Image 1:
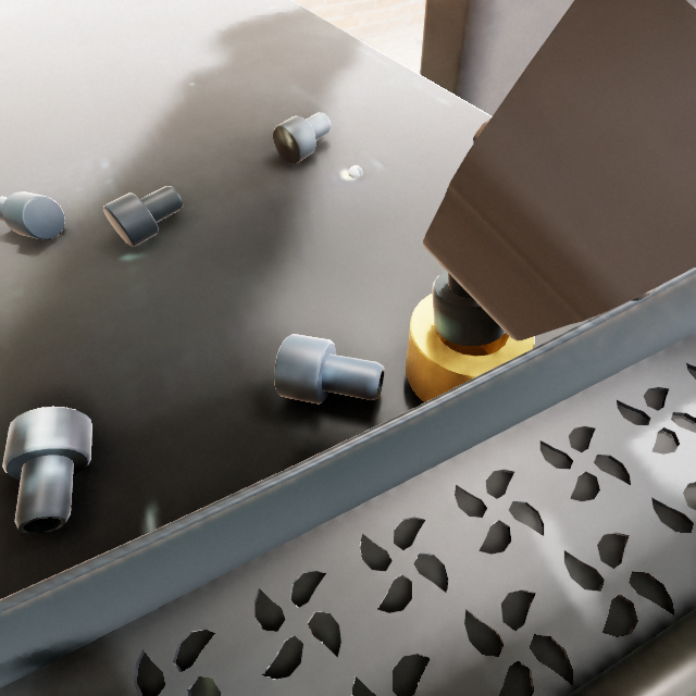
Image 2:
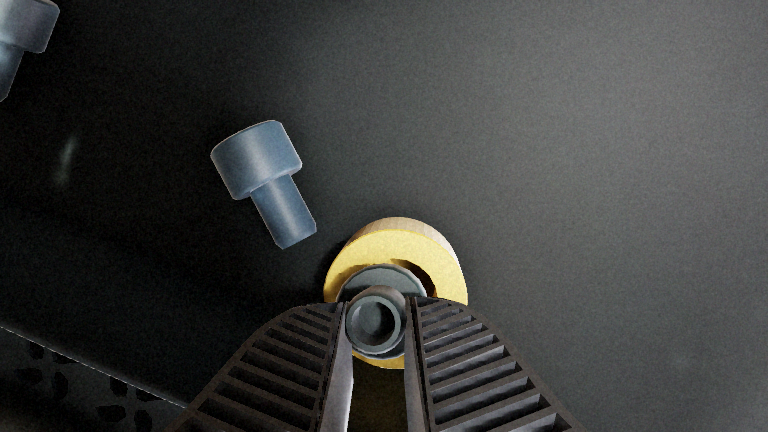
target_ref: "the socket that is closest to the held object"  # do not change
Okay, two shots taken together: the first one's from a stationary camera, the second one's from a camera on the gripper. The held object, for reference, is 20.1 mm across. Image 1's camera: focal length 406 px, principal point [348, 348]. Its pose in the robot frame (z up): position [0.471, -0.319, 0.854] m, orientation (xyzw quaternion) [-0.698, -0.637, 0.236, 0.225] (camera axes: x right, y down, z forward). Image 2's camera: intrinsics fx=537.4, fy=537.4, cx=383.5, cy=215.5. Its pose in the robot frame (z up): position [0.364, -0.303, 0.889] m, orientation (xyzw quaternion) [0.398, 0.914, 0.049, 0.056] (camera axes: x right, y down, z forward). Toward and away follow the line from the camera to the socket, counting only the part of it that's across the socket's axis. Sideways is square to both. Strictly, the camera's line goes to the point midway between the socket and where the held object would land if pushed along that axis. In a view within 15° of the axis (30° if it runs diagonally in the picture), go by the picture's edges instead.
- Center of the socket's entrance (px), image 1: [471, 327]
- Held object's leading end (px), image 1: [470, 323]
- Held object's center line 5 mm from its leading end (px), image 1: [471, 309]
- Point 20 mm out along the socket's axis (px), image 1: [487, 275]
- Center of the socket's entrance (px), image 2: [394, 300]
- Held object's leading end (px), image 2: [385, 305]
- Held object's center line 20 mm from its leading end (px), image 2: [378, 316]
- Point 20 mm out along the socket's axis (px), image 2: [390, 328]
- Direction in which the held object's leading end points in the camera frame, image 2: [0.07, 0.06, 1.00]
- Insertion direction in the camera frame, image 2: [0.06, -0.13, 0.99]
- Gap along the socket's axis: 3.6 mm
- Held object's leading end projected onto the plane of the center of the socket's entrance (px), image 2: [386, 301]
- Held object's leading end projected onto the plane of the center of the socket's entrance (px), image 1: [468, 331]
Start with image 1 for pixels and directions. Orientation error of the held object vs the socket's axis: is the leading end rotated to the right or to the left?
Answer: Right
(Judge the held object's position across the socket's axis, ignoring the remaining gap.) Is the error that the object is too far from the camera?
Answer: No
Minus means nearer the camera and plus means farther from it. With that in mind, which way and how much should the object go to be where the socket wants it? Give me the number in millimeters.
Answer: +1.9 mm
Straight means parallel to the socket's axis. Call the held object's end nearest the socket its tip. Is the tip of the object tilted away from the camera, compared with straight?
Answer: No
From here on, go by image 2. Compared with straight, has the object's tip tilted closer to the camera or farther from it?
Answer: Farther from the camera.
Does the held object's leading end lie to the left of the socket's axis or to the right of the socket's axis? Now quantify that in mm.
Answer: 1.9 mm left
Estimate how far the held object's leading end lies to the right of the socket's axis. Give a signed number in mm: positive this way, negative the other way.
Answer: -1.9
